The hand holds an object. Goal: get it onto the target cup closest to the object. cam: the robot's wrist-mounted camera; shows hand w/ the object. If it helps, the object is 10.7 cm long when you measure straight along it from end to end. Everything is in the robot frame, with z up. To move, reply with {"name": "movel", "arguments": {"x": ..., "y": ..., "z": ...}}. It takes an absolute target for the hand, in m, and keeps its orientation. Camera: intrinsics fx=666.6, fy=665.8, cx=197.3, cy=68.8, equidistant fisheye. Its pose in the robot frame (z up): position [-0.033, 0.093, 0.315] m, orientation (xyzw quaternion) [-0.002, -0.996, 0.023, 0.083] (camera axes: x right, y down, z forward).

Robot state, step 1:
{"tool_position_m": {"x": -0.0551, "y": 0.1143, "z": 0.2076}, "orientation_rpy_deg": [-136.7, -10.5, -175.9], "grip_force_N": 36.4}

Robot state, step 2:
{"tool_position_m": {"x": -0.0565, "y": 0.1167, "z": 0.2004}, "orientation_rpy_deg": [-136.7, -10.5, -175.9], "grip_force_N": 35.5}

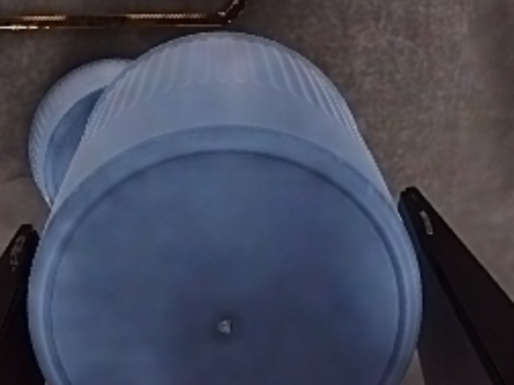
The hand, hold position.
{"name": "movel", "arguments": {"x": -0.0565, "y": 0.1167, "z": 0.2004}}
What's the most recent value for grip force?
35.5 N
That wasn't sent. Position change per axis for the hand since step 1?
{"x": -0.0014, "y": 0.0024, "z": -0.0072}
